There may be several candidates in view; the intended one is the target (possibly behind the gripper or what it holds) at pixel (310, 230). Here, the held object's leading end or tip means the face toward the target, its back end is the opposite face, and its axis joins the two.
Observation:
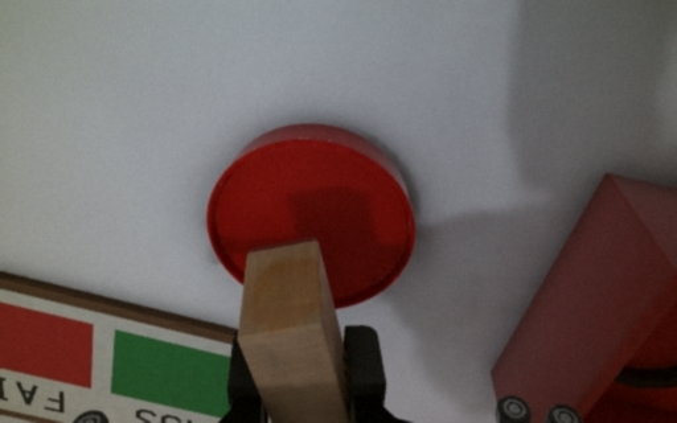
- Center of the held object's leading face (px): (302, 308)
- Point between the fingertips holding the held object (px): (306, 338)
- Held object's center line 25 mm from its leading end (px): (303, 387)
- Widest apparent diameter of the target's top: 197 px
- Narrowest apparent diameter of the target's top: 158 px
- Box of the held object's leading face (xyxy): [250, 236, 346, 368]
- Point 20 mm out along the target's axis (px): (303, 274)
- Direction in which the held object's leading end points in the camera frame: [-0.07, -0.55, 0.83]
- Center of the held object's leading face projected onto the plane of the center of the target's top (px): (313, 242)

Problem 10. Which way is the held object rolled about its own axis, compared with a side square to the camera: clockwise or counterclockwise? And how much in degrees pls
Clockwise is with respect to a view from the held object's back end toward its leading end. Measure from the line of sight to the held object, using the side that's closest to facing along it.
Counterclockwise, 12 degrees

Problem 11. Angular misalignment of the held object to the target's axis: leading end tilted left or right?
Left

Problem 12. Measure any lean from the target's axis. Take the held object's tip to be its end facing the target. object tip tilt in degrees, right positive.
-7

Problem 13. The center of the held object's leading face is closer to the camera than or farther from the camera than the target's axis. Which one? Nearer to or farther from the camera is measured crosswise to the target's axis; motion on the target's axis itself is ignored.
Farther

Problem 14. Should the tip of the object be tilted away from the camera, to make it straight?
No

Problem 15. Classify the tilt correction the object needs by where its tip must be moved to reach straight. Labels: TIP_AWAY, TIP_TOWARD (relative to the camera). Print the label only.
TIP_TOWARD

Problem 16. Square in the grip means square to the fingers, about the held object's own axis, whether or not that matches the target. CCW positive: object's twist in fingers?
+13°

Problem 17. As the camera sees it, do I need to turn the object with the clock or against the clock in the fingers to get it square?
with
